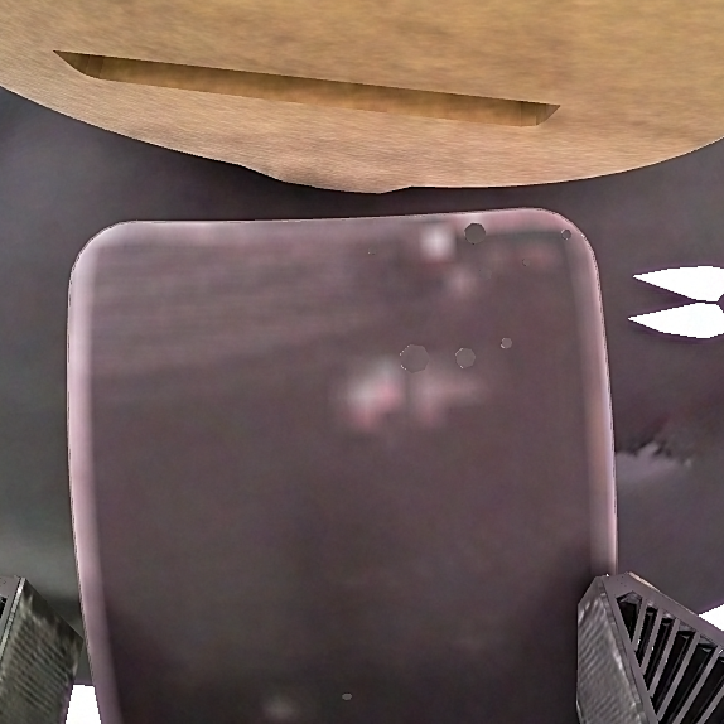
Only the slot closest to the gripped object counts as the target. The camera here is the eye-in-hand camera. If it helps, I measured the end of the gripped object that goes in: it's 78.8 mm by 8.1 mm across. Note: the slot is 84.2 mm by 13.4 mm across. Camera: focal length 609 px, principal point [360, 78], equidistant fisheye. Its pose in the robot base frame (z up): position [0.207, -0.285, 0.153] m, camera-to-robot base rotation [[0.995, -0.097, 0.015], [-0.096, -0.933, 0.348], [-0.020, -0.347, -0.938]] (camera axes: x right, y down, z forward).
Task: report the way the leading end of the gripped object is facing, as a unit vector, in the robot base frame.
[0.05, 1.00, -0.07]

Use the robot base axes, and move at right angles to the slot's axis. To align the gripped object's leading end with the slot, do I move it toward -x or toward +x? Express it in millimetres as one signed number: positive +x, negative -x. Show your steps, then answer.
Move to the right ≈ -8.6 mm, along [0.97, -0.21, -0.13]
Move away from the viewer ≈ 3.2 mm, along [-0.13, 0.03, -0.99]
x: -8.6 × 0.97 + 3.2 × -0.13 = -8.8 mm
=> -8.8

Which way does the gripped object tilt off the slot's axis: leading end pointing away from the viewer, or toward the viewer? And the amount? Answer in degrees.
away, 6 degrees

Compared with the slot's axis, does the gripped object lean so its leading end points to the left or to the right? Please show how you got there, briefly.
Leading end at [330, 223]
50 mm back along its center line: [344, 551]
If it were straight, that would be at [289, 538]
The difference has a component of 53.7 px to the right
At about 6.88 px/mm, that's 53.7 / 6.88 = 7.8 mm
Its back end leans asin(7.8 / 50) = 9° that way, so its leading end points to the left
=> left

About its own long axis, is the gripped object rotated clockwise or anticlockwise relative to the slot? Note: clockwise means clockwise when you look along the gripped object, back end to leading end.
clockwise

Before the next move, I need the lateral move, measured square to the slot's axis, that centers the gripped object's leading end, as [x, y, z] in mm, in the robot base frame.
[-8.8, 1.9, -2.0]

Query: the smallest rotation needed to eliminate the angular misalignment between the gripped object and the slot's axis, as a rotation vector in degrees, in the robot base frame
[4, -1, -10]

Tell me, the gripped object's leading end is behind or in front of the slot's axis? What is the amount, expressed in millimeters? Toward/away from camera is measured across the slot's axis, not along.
in front, 3.2 mm

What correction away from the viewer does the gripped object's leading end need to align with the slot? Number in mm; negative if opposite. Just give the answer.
3.2

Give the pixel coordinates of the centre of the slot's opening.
[293, 90]

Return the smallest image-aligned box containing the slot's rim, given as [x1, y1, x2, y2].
[51, 49, 561, 128]

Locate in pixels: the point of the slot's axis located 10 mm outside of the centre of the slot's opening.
[284, 149]

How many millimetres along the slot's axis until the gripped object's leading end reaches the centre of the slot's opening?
20.8 mm
